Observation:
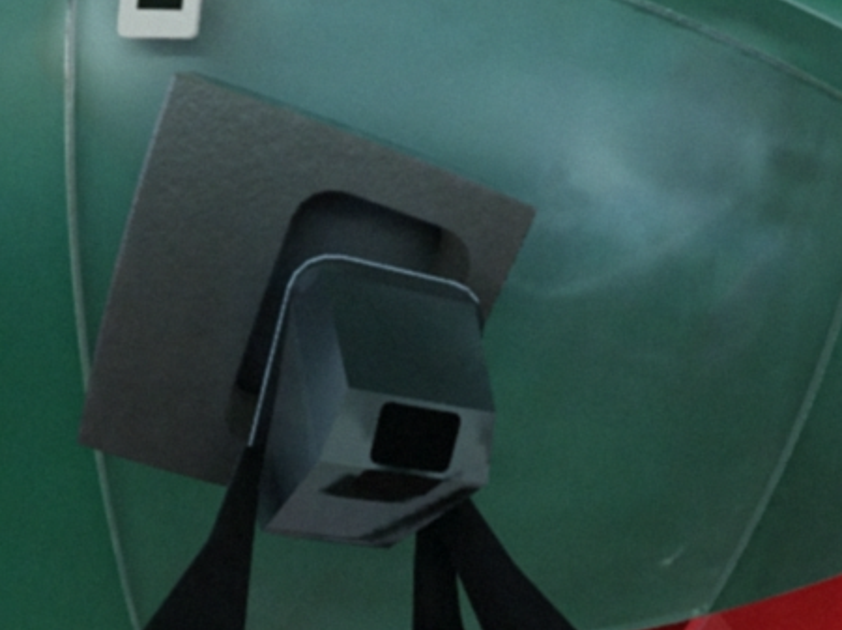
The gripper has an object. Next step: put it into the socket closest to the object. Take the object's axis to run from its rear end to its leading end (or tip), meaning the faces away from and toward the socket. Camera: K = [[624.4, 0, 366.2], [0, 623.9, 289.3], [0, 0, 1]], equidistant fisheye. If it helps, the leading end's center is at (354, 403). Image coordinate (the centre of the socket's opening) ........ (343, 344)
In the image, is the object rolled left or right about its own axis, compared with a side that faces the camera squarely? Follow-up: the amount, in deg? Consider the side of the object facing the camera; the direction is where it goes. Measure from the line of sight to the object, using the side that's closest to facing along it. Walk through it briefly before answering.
Across its leading end, its midline runs from (262, 385) to (441, 417)
Square to the camera, that would run from (263, 420) to (445, 384)
So it's rolled about 25° right
=> right, 25°
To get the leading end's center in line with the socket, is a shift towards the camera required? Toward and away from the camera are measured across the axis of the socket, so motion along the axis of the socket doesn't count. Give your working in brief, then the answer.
Leading end at (354, 403), socket at (343, 344)
Gap along the axis ≈ 10.8 mm
Pushed straight in, it lands at (349, 381)
Its miss has a component of 37.5 px away from the camera
Scale that way ≈ 3.56 px/mm
Offset = 37.5 / 3.56 = 10.5 mm
=> yes
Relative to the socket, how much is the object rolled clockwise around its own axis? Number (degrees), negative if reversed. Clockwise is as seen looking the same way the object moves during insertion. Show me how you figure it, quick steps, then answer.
Across its leading end, its midline runs from (262, 385) to (441, 417)
Matched to the socket, that would run from (265, 377) to (437, 425)
So it's rolled about 6° counterclockwise
=> -6
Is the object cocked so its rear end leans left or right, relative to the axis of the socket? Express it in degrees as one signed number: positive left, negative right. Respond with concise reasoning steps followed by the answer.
Leading end at (354, 403)
30 mm back along its center line: (371, 483)
If it were straight, that would be at (373, 480)
The difference has a component of 3.6 px left
At about 5.1 px/mm, that's 3.6 / 5.1 = 0.7 mm
Its rear end leans asin(0.7 / 30) = 1° that way, so its leading end points right
=> +1
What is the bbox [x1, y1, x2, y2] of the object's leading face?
[236, 243, 490, 521]
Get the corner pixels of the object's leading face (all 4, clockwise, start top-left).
(298, 243), (490, 289), (398, 521), (236, 498)
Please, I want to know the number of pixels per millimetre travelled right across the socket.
4.1
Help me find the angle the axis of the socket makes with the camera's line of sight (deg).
26°
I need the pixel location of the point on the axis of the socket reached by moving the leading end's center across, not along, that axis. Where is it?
(348, 364)
